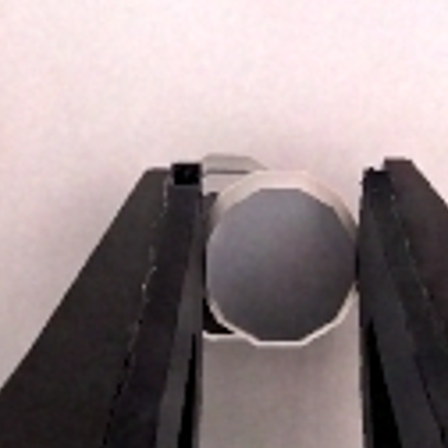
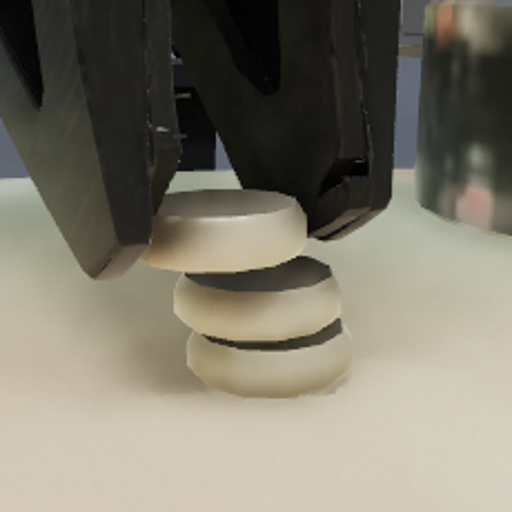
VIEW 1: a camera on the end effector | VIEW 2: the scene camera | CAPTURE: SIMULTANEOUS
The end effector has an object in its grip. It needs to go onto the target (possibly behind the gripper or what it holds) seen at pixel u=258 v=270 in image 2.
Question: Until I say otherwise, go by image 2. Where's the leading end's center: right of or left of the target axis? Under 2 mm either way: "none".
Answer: left
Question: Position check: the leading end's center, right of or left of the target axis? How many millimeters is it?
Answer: 4 mm left
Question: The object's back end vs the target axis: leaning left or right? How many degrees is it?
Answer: 0.9° left
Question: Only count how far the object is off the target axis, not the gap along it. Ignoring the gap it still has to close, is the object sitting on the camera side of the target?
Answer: Yes
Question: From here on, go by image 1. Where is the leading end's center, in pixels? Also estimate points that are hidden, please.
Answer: (279, 250)
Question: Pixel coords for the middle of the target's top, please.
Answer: (228, 261)
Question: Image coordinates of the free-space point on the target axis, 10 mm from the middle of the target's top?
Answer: (225, 292)
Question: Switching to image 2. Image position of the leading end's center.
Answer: (218, 251)
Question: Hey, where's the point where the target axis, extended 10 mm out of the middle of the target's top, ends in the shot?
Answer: (259, 166)
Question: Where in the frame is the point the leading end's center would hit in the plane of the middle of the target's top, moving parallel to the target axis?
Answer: (218, 282)
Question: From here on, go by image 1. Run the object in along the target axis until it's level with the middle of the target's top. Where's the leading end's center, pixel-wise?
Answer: (278, 242)
